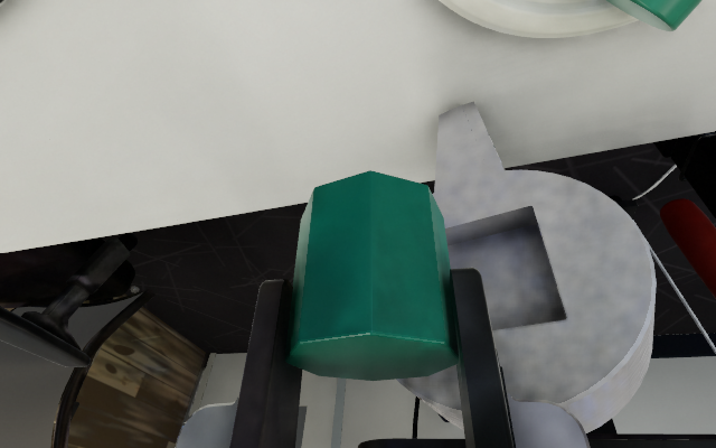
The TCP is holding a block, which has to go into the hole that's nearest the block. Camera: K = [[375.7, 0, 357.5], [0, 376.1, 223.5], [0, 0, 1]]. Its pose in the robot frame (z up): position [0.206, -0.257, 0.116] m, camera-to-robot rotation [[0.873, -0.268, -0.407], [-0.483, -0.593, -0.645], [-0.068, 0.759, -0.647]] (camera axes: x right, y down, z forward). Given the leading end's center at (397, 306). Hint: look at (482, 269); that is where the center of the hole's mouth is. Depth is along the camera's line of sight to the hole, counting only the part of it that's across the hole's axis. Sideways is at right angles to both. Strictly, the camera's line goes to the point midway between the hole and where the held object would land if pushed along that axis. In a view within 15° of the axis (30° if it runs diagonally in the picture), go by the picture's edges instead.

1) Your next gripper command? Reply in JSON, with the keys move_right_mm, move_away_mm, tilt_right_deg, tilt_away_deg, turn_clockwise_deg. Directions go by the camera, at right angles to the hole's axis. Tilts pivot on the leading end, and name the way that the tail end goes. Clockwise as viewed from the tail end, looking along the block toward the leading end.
{"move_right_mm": 28.4, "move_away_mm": 6.6, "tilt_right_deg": -1, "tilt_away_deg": 8, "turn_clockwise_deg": 0}
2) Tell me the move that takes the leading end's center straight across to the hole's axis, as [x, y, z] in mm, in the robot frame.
[22.8, 0.0, -18.2]
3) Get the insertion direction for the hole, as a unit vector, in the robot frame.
[0.00, -1.00, 0.00]
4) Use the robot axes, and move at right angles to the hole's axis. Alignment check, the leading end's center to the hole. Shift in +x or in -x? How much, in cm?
2.3 cm +x
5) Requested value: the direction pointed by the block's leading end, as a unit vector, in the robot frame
[-0.07, -0.99, -0.12]
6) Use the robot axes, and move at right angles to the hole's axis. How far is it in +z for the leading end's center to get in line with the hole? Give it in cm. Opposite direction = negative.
-1.8
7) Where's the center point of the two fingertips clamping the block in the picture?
(372, 286)
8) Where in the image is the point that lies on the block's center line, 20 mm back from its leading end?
(370, 279)
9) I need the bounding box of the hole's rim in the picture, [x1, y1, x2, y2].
[423, 205, 567, 339]
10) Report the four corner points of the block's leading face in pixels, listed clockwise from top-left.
(368, 253), (422, 241), (435, 376), (368, 381)
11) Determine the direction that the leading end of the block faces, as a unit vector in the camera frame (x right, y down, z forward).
[0.42, 0.51, 0.75]
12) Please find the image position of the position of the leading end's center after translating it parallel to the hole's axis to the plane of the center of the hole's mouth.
(420, 331)
